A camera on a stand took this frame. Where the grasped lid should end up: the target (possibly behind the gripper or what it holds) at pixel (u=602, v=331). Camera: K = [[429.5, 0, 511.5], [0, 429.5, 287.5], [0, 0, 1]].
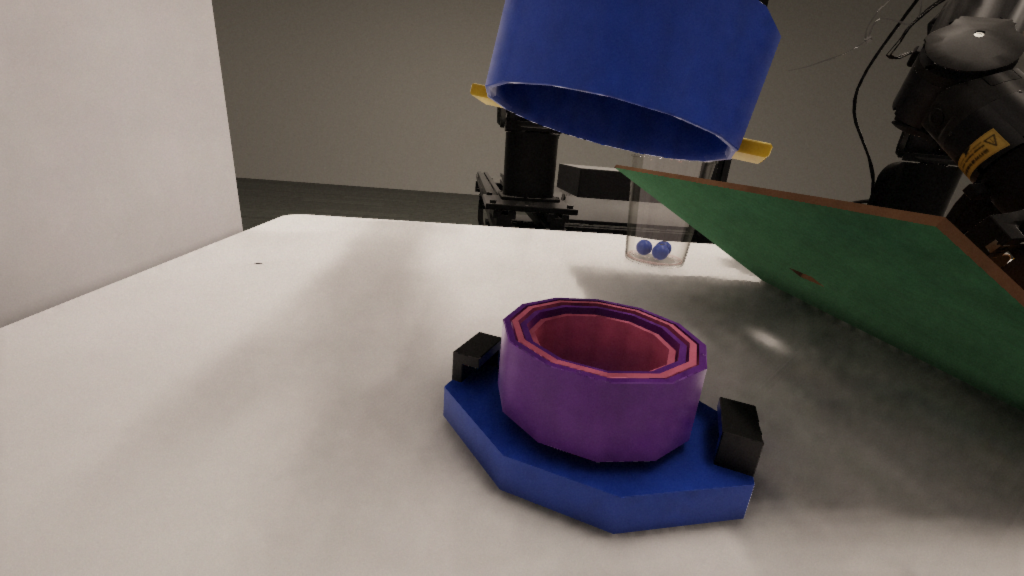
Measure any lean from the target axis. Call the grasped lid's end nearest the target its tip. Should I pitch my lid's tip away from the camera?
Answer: Yes.
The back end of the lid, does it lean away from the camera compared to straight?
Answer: Yes
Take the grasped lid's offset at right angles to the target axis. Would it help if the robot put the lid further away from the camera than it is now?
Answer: No
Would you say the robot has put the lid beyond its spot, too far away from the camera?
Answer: Yes
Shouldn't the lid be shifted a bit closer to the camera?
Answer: Yes
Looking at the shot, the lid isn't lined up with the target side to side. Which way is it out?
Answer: Left
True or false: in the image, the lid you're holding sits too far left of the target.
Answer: True
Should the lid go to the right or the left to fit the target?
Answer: It should go to the right.
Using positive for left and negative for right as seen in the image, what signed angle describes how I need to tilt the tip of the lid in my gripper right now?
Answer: -9°
